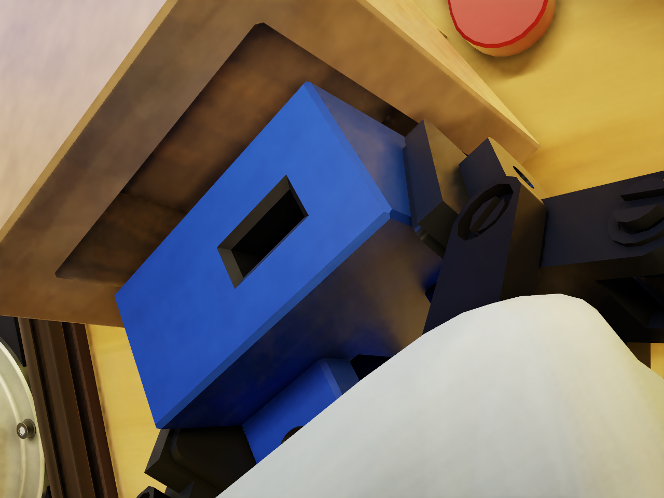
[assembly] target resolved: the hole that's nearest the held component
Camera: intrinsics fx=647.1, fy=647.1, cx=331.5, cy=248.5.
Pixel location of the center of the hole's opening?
(294, 212)
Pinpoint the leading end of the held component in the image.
(325, 235)
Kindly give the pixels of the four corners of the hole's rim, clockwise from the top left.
(258, 19), (481, 163), (313, 317), (51, 276)
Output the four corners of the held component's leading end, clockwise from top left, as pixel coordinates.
(304, 76), (495, 188), (337, 325), (110, 294)
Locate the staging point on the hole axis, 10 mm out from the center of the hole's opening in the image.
(311, 245)
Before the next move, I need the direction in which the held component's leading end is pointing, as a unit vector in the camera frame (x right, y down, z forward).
[-0.42, -0.76, 0.50]
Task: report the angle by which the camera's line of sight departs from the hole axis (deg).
55 deg
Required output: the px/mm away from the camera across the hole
2.5
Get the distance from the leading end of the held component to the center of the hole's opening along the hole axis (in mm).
4.5 mm
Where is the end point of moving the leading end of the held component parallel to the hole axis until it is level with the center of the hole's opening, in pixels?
(317, 221)
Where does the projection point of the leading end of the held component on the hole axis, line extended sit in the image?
(301, 227)
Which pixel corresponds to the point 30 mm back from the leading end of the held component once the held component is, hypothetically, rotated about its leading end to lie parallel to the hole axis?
(384, 338)
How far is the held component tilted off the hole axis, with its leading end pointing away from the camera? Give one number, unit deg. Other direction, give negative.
-1
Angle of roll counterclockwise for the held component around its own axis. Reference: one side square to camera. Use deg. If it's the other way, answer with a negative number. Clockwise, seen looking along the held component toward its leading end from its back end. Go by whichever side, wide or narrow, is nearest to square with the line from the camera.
27
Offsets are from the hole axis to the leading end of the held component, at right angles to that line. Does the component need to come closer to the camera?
Yes.
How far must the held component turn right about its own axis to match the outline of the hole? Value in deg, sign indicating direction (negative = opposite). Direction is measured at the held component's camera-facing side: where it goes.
0
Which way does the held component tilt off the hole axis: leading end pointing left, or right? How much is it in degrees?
right, 1 deg
